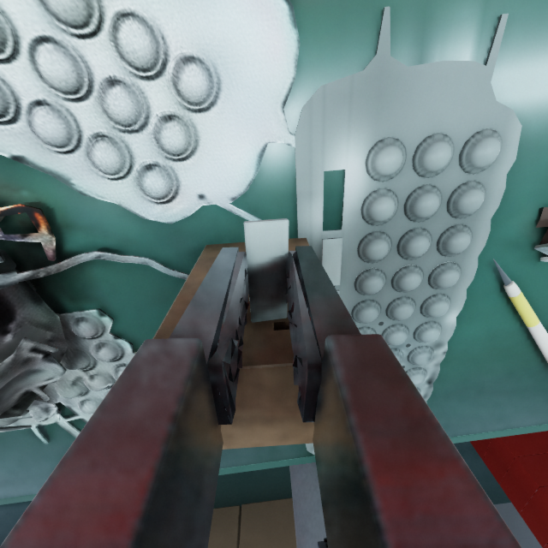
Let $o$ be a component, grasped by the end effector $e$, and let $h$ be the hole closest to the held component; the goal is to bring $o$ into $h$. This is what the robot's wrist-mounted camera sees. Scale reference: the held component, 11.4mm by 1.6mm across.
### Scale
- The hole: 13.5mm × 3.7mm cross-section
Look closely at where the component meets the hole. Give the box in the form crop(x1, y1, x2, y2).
crop(180, 180, 370, 370)
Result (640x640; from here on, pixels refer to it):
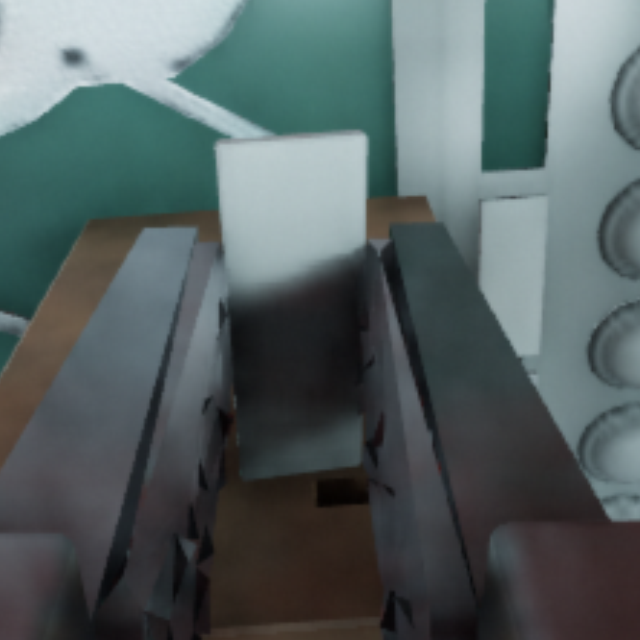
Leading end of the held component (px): (301, 469)
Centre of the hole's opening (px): (386, 488)
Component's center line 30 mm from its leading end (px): (292, 162)
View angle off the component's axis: 49.8 deg

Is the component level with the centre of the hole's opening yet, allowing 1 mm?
Yes
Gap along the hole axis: 0 mm
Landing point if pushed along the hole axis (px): (301, 471)

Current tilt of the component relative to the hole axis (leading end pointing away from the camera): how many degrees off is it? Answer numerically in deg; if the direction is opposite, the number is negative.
1.3

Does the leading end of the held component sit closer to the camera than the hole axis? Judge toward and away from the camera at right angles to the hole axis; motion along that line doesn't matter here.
No

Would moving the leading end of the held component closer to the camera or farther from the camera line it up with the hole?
Closer

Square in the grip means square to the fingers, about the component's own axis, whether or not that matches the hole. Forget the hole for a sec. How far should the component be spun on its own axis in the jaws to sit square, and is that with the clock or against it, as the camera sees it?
9.7 degrees with the clock

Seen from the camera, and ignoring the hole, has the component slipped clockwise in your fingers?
No

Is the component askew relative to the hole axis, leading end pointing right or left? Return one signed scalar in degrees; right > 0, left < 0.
-3.1

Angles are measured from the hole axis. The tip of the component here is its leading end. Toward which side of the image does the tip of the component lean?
Left

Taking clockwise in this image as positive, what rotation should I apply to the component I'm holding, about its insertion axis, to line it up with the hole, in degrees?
+9.0°

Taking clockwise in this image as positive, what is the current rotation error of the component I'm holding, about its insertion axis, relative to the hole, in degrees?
-9.0°
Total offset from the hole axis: 8 mm
